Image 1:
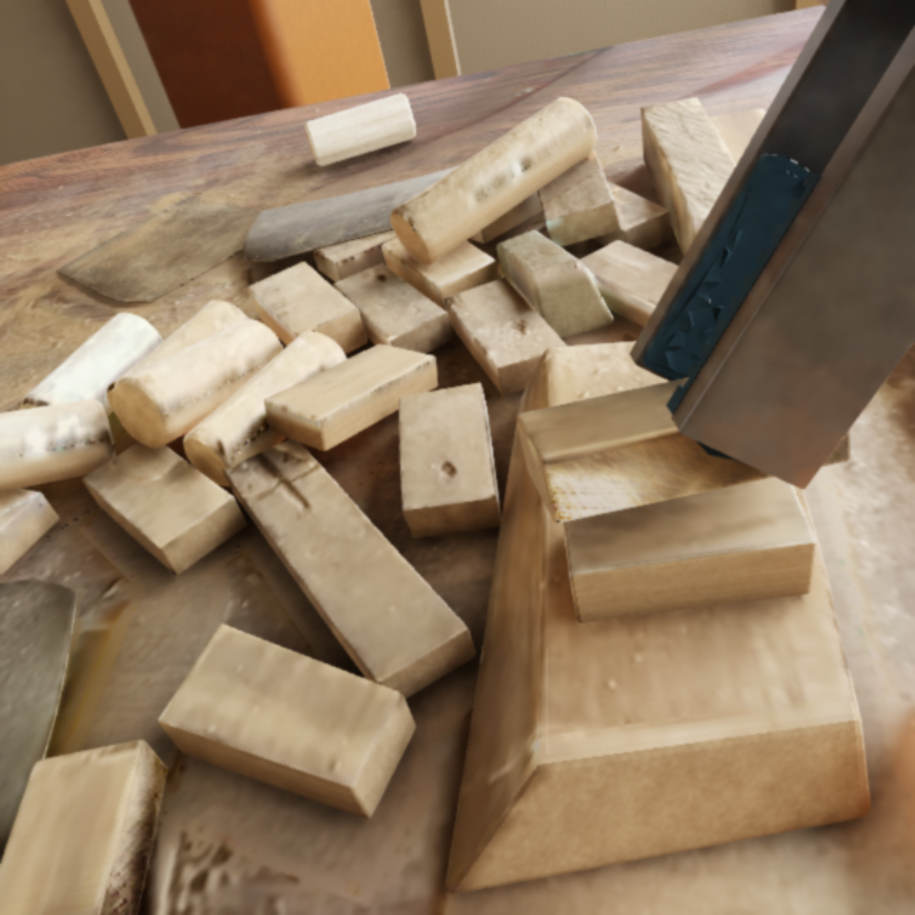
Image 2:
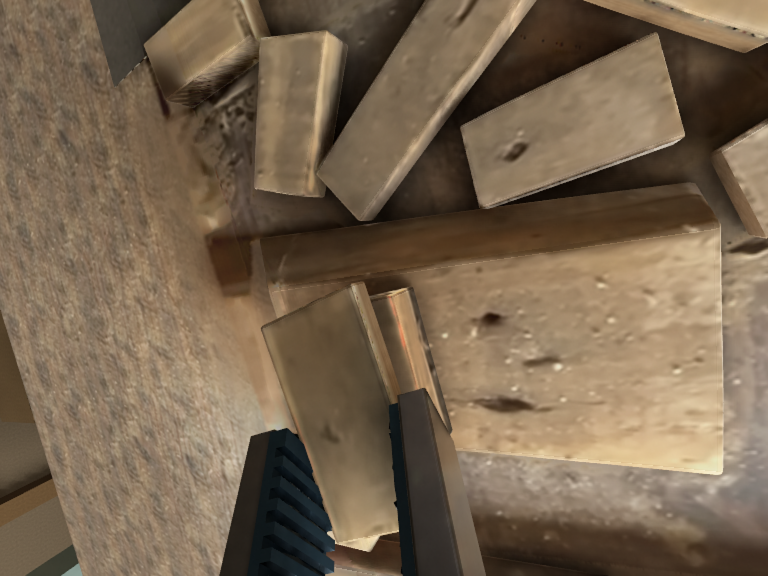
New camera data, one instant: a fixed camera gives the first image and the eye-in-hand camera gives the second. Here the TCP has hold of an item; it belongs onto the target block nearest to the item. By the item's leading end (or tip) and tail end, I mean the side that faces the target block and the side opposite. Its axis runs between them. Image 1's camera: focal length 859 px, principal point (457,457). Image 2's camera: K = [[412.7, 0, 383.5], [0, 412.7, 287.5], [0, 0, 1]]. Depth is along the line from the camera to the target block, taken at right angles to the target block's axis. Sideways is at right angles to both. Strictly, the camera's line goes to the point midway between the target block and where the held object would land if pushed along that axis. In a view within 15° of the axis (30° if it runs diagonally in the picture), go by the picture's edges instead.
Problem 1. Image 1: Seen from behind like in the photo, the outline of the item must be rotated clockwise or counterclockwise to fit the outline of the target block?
clockwise
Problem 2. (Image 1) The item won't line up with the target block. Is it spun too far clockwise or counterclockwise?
It's spun 4° too far counterclockwise.
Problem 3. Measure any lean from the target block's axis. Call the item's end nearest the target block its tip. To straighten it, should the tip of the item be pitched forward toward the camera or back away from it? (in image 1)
The tip should be pitched back away from the camera.
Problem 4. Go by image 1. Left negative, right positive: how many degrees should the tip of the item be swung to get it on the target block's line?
-5°
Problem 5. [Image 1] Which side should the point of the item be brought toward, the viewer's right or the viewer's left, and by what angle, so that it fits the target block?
The viewer's left, 5°
